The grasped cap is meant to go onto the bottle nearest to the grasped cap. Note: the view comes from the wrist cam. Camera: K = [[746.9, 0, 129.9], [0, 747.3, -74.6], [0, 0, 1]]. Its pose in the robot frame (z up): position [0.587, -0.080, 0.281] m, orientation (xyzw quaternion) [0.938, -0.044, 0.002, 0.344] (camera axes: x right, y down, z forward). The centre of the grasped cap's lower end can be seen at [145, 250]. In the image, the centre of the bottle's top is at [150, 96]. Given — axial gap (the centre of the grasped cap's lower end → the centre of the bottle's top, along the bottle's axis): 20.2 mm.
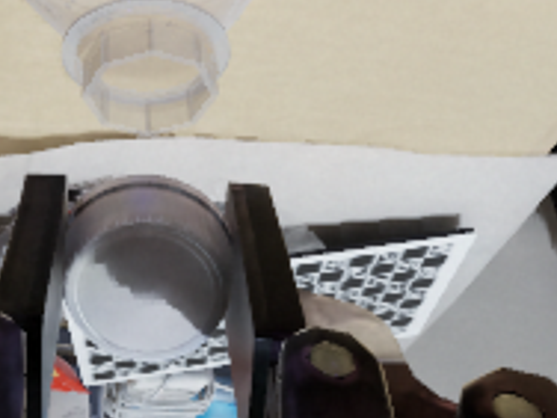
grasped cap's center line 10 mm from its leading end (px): [144, 288]
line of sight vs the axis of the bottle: 53.2°
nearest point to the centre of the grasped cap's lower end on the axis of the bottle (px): [157, 203]
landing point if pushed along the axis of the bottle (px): [139, 145]
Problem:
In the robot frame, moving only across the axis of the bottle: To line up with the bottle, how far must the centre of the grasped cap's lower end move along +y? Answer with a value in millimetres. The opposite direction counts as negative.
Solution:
14.6
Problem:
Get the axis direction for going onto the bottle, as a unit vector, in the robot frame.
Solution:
[0.00, 0.00, -1.00]
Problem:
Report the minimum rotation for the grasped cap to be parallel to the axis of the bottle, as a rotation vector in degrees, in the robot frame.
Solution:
[32, 0, 0]
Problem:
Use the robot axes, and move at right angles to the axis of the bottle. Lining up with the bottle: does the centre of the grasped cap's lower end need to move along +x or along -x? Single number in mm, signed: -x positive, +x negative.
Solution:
-2.9
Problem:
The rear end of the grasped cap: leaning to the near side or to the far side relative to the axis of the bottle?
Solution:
near side
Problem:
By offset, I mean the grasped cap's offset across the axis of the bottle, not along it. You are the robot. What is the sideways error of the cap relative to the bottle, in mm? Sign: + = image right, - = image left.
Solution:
-2.4 mm
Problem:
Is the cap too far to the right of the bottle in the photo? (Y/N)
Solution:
N
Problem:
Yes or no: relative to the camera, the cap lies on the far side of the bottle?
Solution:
Yes
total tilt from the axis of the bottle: 31.5°
